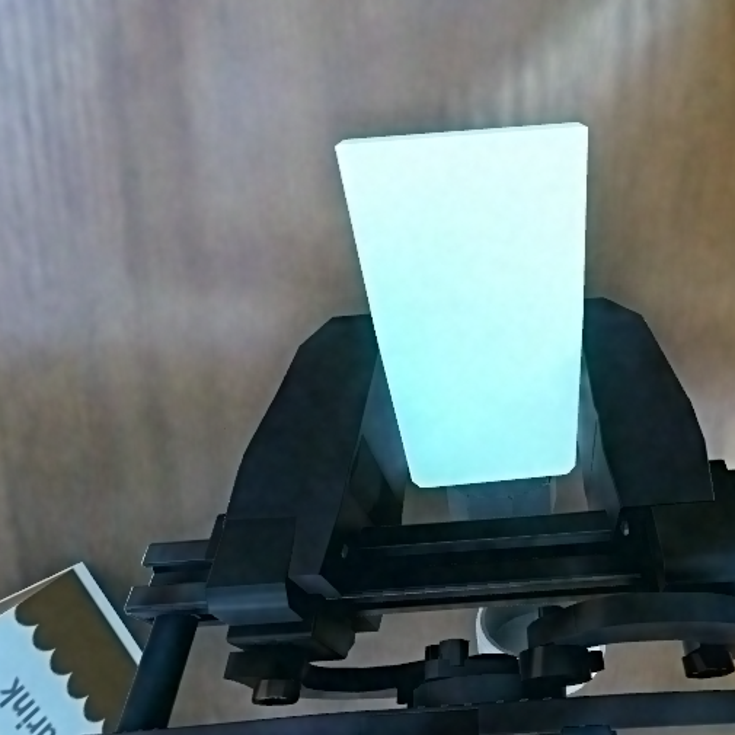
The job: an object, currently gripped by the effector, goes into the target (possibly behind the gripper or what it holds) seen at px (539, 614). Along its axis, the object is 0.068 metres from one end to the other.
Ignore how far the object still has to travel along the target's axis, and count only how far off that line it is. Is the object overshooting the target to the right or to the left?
left
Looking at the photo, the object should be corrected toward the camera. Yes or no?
Yes
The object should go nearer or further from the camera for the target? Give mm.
Nearer, 2.9 mm.
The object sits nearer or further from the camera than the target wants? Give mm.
Further, 2.9 mm.
